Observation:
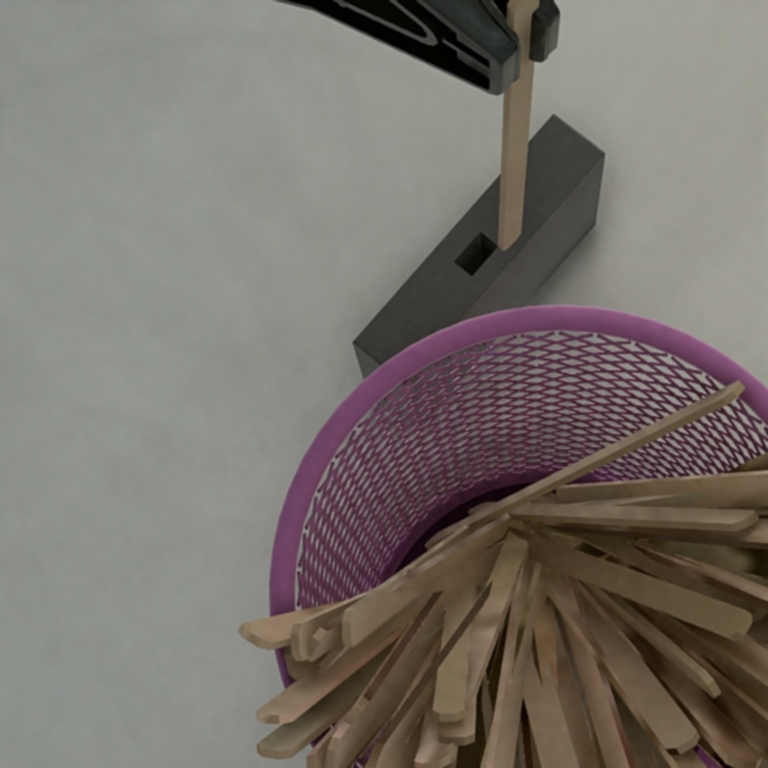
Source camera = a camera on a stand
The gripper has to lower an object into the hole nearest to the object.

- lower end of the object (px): [509, 242]
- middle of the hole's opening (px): [476, 253]
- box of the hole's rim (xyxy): [453, 231, 498, 276]
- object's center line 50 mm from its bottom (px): [514, 149]
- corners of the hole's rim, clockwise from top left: [480, 231], [498, 245], [472, 276], [453, 261]
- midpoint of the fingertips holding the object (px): [522, 37]
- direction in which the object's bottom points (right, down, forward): [0.05, 0.21, 0.98]
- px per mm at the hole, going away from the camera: 4.9
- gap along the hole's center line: 24 mm
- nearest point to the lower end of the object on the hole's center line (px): [474, 212]
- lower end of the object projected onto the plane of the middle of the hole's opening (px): [509, 282]

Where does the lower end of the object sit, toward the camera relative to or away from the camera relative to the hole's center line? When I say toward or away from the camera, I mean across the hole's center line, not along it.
toward

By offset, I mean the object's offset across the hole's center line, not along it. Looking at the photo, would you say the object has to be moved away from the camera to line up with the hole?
Yes

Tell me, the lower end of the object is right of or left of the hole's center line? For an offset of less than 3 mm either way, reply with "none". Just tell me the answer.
right

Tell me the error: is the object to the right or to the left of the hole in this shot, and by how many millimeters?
To the right, 6 millimeters

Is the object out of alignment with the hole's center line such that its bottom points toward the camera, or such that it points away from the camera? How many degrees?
away, 2°

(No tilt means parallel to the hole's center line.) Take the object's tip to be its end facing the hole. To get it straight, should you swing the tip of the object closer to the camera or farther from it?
closer

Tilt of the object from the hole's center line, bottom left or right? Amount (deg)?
left, 1°
